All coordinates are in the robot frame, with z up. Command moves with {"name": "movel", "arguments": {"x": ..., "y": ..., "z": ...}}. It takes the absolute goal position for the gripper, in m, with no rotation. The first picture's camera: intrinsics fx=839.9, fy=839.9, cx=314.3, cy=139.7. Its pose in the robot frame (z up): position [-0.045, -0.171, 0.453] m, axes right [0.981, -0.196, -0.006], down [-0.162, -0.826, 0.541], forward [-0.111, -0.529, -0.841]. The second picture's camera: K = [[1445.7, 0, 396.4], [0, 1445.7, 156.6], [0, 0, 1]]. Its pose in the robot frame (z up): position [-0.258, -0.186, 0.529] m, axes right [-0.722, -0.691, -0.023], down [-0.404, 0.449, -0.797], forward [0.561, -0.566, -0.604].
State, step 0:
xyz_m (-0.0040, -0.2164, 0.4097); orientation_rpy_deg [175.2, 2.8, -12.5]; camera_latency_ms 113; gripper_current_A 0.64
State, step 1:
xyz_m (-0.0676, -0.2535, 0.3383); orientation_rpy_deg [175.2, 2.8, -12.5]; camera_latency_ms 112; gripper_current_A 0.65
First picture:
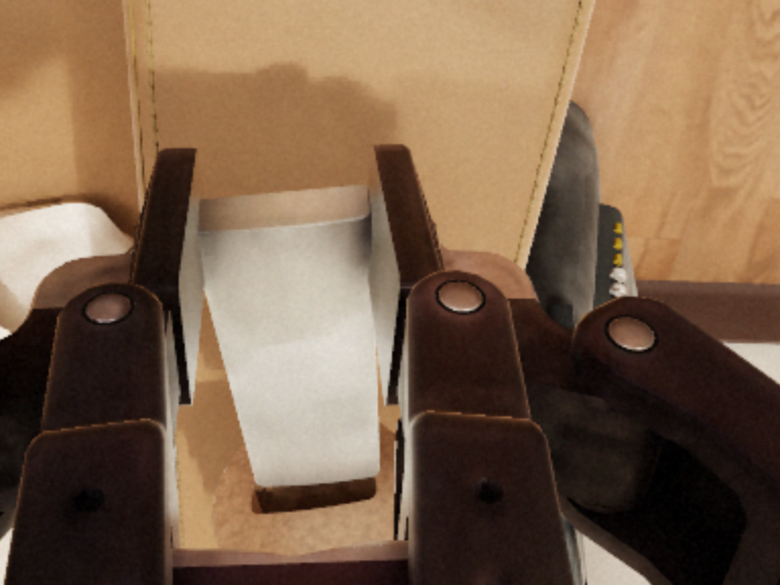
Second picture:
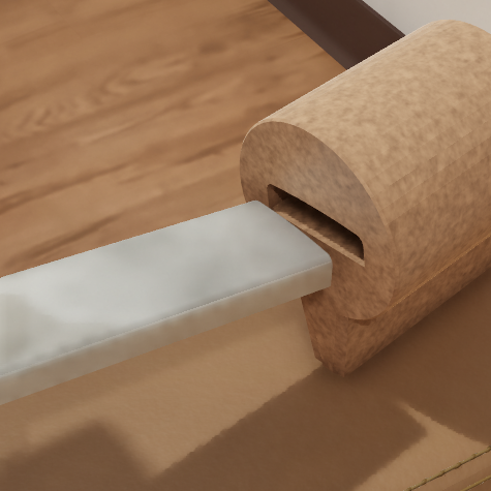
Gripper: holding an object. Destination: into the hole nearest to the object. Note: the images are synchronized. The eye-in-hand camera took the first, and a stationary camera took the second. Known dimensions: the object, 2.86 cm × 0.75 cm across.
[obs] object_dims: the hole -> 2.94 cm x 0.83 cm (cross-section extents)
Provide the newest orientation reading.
[175.2, 2.8, -12.5]
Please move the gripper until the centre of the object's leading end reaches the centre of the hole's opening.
{"name": "movel", "arguments": {"x": -0.0694, "y": -0.2583, "z": 0.3409}}
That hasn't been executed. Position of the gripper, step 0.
(-0.0040, -0.2164, 0.4097)
